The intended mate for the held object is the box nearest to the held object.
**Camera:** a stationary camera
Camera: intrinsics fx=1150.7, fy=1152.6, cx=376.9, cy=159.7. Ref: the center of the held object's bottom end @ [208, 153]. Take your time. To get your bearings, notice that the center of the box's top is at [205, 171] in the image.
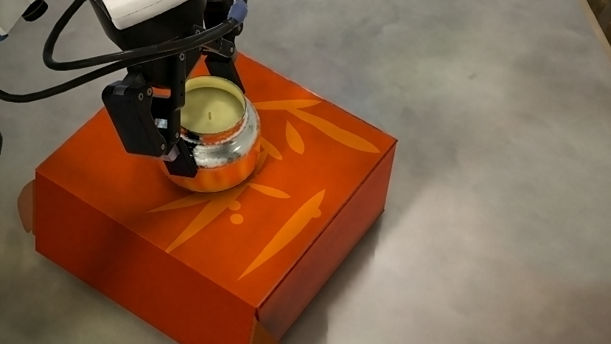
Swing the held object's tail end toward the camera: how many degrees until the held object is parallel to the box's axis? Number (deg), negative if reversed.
0

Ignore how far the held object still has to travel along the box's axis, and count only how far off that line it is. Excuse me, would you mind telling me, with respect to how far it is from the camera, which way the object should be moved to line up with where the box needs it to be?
Nearer the camera

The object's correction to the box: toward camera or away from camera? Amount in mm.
Toward camera, 15 mm.
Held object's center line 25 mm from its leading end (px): [207, 133]
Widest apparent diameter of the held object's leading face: 101 px
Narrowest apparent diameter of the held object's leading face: 79 px
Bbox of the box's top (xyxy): [32, 52, 371, 309]
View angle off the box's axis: 37°
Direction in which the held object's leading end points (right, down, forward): [-0.11, 0.61, 0.79]
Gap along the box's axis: 3 mm
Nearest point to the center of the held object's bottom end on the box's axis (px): [204, 168]
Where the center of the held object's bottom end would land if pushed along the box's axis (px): [208, 156]
